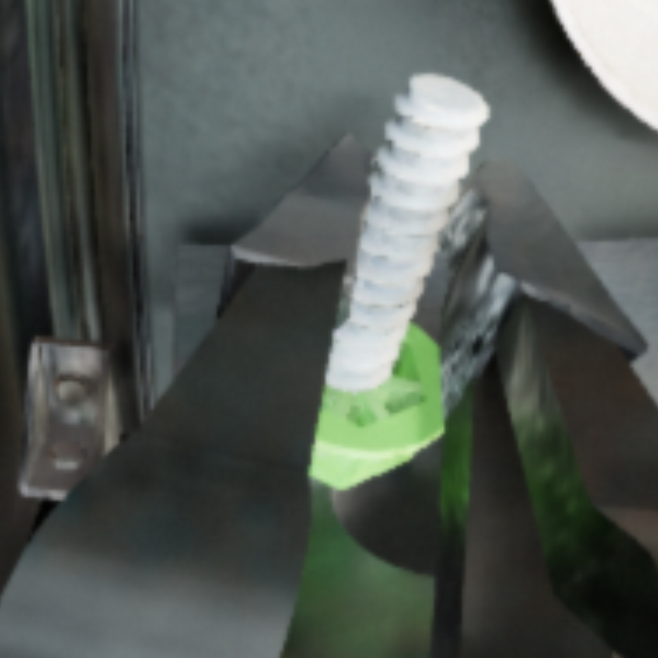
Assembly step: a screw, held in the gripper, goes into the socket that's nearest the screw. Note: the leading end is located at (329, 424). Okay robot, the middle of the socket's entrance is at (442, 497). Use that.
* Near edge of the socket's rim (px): (436, 576)
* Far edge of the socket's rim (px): (447, 430)
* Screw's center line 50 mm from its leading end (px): (423, 157)
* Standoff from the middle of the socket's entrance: 11.3 mm
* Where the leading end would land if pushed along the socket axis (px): (323, 476)
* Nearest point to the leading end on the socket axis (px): (453, 445)
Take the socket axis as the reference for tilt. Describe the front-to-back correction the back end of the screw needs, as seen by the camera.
Leaning away from the camera
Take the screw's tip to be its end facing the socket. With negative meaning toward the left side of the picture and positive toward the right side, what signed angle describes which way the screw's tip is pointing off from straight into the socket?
-10°
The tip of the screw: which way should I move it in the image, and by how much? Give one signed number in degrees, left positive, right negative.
-10°
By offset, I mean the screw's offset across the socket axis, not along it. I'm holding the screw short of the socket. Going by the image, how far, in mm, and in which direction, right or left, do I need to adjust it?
19.1 mm, right
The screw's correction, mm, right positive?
19.1 mm
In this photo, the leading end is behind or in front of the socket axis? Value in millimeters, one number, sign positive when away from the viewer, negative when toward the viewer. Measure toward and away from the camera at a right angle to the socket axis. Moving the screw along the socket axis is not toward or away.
1.2
